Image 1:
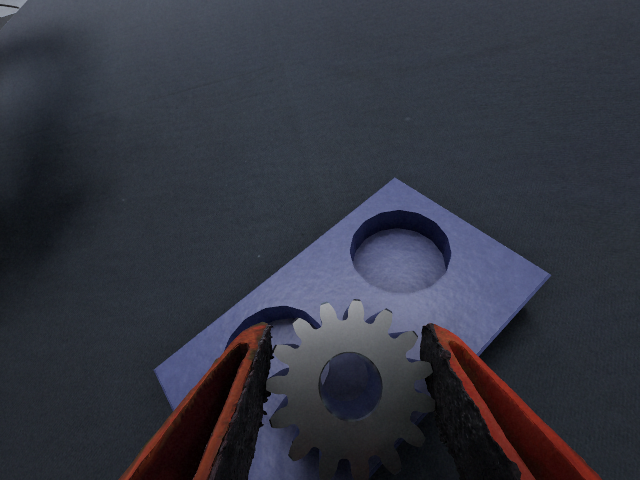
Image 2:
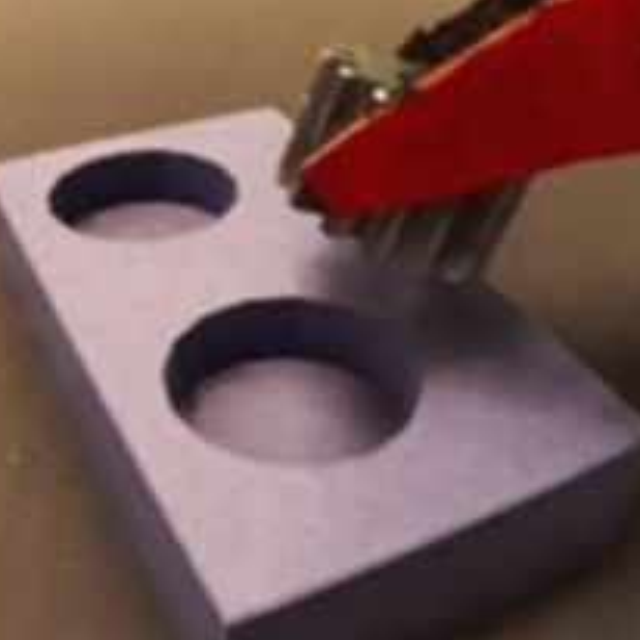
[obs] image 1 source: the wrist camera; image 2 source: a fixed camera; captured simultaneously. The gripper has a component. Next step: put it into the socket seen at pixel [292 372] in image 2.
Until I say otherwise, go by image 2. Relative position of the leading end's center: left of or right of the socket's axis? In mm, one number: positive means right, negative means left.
13
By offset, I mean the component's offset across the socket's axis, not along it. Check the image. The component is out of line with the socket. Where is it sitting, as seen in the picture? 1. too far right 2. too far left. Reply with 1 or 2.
1
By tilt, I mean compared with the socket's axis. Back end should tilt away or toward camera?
toward
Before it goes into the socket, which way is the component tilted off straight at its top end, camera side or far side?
Far side
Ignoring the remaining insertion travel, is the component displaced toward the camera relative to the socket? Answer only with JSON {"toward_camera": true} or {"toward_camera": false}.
{"toward_camera": false}
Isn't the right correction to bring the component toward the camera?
Yes
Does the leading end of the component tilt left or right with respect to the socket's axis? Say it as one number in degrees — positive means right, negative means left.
-17.6
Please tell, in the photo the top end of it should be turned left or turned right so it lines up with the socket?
left
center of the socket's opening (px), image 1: (274, 358)
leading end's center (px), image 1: (344, 375)
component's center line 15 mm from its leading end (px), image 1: (347, 380)
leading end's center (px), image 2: (382, 215)
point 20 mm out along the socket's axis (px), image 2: (299, 272)
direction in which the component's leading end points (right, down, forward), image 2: [-0.31, 0.75, 0.58]
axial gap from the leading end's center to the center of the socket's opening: 16 mm
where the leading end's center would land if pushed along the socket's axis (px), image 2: (373, 288)
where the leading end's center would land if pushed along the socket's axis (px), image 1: (348, 384)
